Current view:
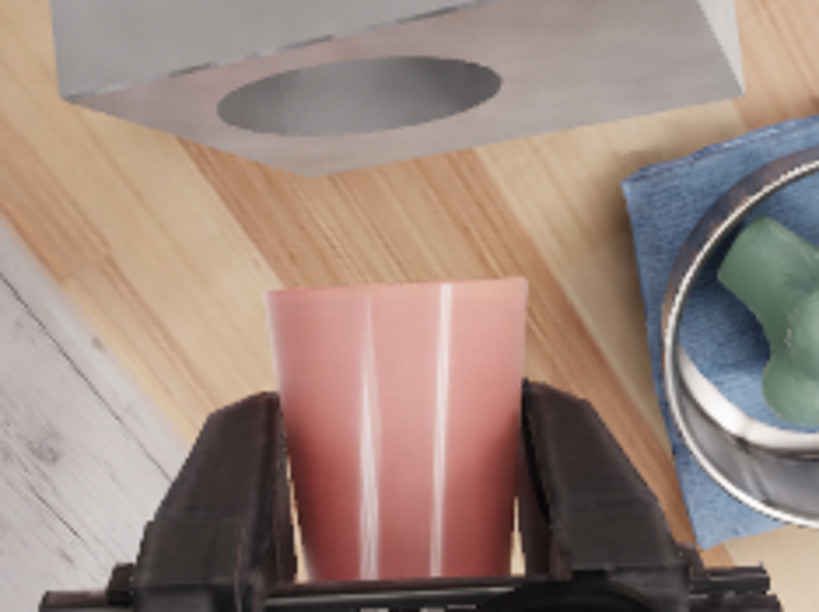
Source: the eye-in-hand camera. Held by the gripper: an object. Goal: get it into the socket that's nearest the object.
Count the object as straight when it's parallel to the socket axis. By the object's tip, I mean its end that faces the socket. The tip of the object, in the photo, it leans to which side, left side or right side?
right
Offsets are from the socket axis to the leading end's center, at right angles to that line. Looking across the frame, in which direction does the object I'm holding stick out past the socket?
To the right.
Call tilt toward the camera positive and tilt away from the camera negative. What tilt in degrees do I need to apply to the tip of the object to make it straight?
-5°
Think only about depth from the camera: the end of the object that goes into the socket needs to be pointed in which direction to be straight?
Away from the camera
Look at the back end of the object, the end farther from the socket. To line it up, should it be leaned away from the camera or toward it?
Toward it
